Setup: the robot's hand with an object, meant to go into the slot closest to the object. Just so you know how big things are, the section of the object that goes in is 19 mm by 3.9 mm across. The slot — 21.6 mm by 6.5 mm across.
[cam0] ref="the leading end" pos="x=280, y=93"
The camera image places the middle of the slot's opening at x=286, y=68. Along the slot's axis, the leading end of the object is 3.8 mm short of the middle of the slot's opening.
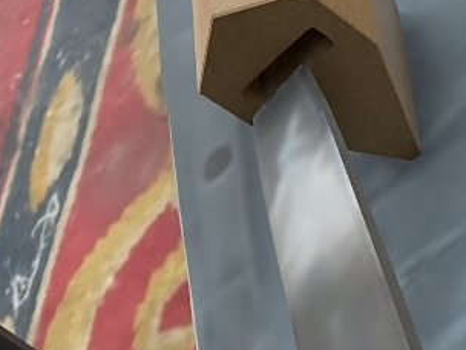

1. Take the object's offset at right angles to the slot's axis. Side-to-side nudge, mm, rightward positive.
1.6 mm

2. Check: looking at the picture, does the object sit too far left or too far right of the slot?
Too far left

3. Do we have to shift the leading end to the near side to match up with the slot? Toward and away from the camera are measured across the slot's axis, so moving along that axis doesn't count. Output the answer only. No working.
Yes

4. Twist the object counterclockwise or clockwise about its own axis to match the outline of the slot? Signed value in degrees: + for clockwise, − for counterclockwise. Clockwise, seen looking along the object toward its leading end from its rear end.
-1

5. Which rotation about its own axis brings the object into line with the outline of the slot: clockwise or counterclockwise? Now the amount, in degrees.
Counterclockwise, 1°

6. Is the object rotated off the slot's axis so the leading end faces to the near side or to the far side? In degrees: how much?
Far side, 9°

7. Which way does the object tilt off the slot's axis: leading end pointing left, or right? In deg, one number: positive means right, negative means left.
-6

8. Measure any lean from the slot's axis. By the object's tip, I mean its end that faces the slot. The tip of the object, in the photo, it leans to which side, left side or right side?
left

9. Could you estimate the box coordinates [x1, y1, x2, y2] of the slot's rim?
[238, 25, 336, 109]

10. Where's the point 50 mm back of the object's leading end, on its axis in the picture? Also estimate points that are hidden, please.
x=329, y=260

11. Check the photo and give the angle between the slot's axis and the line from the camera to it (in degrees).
42°

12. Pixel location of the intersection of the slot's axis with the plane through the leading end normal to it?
x=288, y=82

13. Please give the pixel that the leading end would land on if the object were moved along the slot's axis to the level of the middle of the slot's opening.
x=279, y=79
